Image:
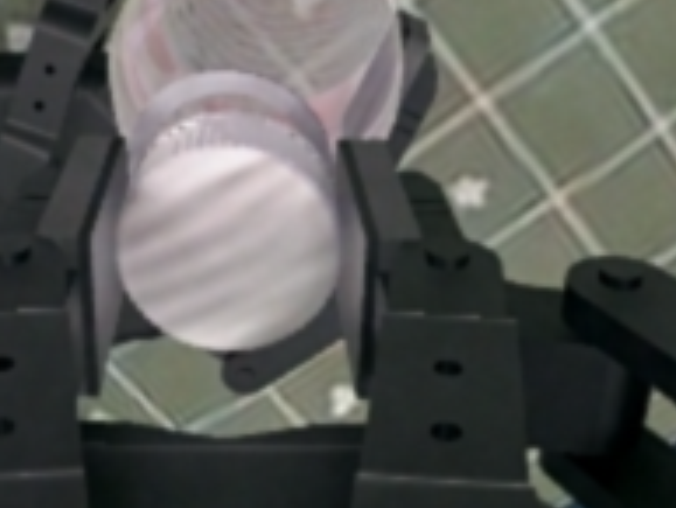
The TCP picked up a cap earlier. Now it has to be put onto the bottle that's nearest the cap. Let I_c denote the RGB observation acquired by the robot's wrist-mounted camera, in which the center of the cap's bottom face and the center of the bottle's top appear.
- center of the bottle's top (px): (229,168)
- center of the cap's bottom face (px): (231,210)
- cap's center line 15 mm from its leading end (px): (229,250)
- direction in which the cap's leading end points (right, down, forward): [0.01, -0.19, 0.98]
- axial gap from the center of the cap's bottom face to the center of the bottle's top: 14.9 mm
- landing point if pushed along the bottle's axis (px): (240,170)

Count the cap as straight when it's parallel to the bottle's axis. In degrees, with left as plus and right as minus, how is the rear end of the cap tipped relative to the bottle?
-4°
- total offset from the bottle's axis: 1.9 mm
